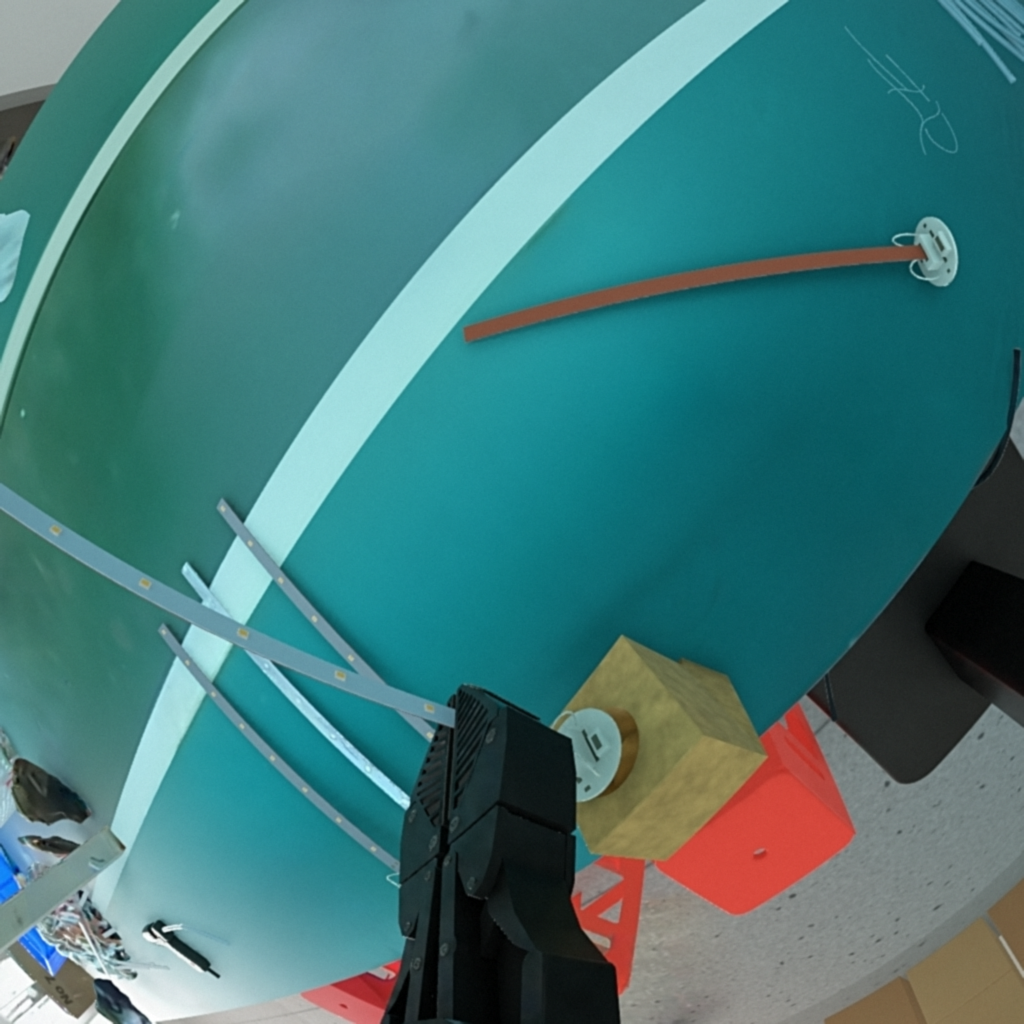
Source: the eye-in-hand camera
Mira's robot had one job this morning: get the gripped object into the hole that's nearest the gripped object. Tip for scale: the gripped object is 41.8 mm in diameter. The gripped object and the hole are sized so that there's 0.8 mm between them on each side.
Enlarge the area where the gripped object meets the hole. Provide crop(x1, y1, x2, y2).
crop(250, 510, 700, 960)
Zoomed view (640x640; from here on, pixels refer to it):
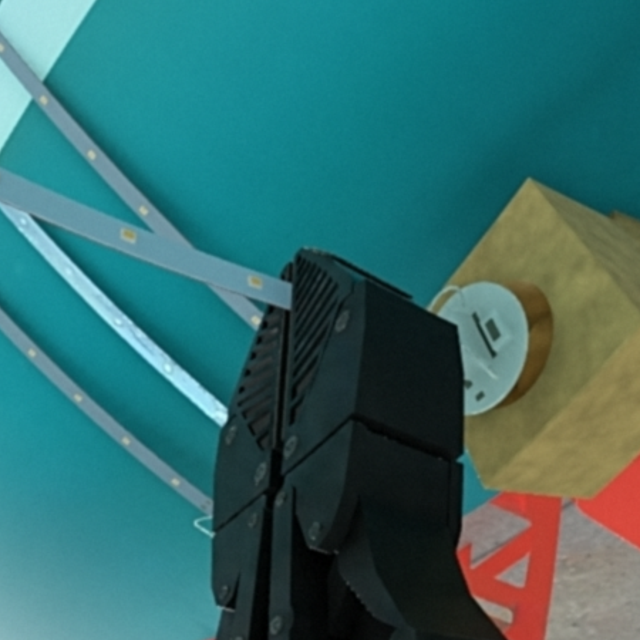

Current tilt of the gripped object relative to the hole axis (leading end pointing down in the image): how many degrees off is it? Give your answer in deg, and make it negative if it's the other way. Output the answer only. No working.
-2

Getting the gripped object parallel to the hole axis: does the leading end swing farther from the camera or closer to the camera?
Closer

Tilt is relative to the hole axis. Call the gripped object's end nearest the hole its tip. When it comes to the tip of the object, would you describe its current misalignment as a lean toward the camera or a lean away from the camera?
Away

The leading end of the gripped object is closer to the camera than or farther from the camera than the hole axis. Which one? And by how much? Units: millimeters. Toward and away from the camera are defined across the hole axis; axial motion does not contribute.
2.3 mm closer

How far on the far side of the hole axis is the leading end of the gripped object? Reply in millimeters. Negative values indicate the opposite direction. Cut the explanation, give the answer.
-2.3

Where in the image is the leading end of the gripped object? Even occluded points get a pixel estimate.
(476, 348)

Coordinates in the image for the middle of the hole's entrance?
(502, 343)

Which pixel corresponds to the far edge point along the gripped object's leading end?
(433, 334)

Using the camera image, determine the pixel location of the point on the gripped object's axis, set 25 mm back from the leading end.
(415, 333)

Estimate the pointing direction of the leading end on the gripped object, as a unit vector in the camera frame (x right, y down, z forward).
[0.77, 0.46, 0.43]

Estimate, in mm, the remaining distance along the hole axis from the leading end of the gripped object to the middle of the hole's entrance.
11.4 mm

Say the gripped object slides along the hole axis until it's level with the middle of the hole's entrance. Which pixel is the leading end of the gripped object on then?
(502, 356)

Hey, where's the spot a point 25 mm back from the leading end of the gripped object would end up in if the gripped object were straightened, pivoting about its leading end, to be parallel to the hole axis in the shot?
(412, 328)
